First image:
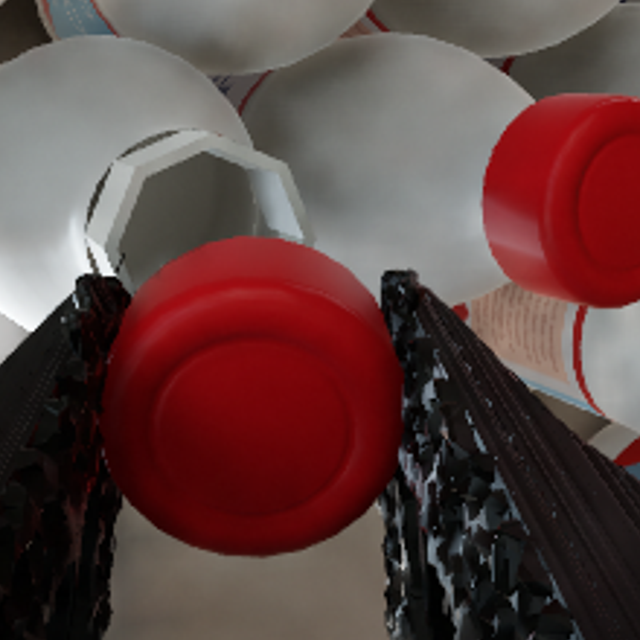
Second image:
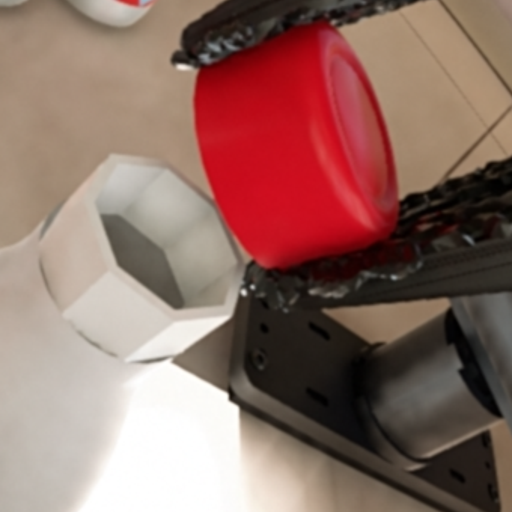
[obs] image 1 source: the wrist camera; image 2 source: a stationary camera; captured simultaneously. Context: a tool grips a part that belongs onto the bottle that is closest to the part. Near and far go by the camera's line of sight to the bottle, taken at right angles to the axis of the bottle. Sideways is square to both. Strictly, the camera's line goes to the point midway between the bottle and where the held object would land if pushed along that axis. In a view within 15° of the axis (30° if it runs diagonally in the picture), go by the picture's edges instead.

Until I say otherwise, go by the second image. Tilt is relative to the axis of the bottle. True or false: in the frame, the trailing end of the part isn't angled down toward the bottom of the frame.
False
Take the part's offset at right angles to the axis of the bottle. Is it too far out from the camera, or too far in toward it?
Too far out from the camera, 12.5 mm.
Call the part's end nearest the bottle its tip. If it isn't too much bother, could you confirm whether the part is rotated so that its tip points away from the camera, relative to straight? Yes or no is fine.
No
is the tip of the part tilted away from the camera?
no
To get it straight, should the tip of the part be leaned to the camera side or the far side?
Lean it 4.6° to the far side.
